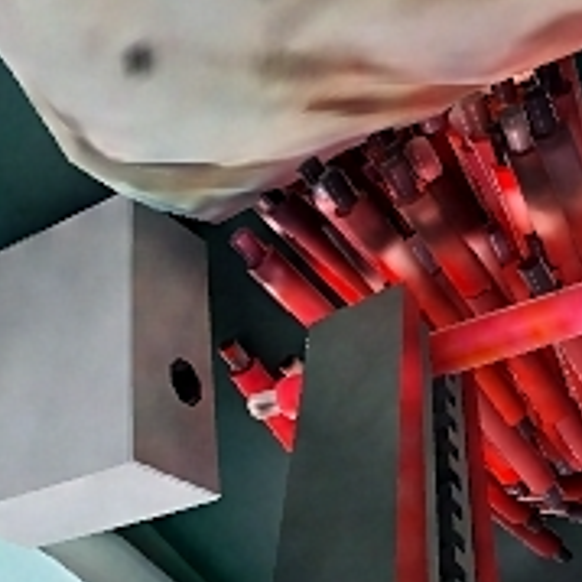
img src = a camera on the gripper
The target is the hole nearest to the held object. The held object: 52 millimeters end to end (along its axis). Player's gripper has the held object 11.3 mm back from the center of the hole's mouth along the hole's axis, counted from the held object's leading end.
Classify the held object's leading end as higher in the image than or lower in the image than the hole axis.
Lower

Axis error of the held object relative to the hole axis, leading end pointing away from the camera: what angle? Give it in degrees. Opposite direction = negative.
5

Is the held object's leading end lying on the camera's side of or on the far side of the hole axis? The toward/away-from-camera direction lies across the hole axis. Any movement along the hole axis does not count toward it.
Camera's side

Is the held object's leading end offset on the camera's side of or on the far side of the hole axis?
Camera's side

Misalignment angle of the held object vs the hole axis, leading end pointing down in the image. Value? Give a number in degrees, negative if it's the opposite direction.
-3

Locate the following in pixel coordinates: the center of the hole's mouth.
(185, 382)

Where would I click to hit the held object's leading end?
(253, 407)

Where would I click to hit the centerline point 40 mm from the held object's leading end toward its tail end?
(552, 318)

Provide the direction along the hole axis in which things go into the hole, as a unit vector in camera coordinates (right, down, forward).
[-0.87, 0.42, 0.27]

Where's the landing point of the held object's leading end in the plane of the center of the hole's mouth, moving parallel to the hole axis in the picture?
(182, 432)

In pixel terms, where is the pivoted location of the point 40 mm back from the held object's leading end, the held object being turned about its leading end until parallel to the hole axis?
(553, 294)

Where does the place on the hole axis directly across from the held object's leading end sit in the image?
(255, 356)

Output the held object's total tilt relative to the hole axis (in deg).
6 deg
